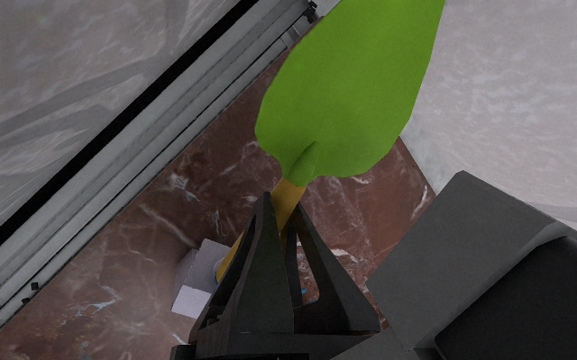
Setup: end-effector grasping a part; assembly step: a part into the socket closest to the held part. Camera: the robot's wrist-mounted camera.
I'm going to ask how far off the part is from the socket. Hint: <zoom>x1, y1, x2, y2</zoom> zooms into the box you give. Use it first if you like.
<zoom>160, 190, 320, 350</zoom>
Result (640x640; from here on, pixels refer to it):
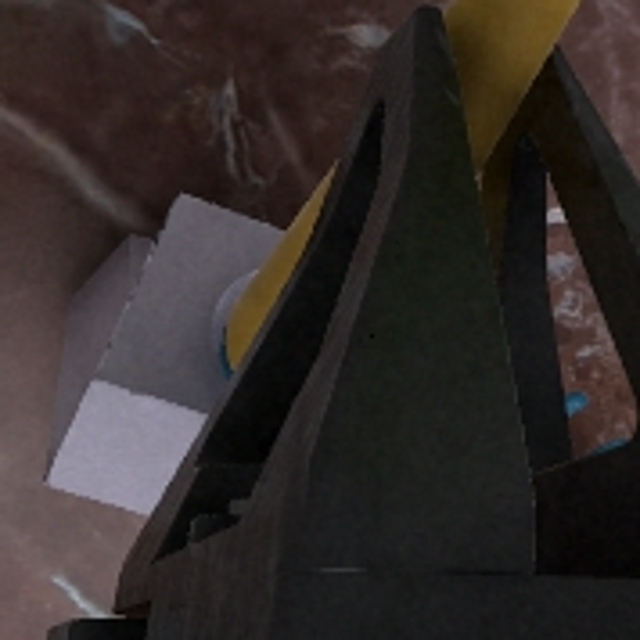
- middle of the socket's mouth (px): [282, 331]
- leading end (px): [286, 356]
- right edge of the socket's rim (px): [348, 347]
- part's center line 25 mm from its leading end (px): [334, 282]
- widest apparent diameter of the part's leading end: 136 px
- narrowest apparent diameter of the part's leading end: 122 px
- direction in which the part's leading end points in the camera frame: [-0.46, 0.74, 0.49]
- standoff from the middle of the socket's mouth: 7 mm
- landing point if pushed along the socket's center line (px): [275, 373]
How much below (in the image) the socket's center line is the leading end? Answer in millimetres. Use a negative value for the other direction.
9
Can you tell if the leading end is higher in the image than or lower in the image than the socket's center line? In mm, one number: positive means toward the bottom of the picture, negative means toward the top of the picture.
9
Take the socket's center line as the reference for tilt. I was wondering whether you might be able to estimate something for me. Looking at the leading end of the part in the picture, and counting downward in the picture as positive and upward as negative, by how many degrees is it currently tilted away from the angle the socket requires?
+6°
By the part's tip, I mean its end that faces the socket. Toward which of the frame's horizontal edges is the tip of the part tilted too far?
Toward the bottom edge
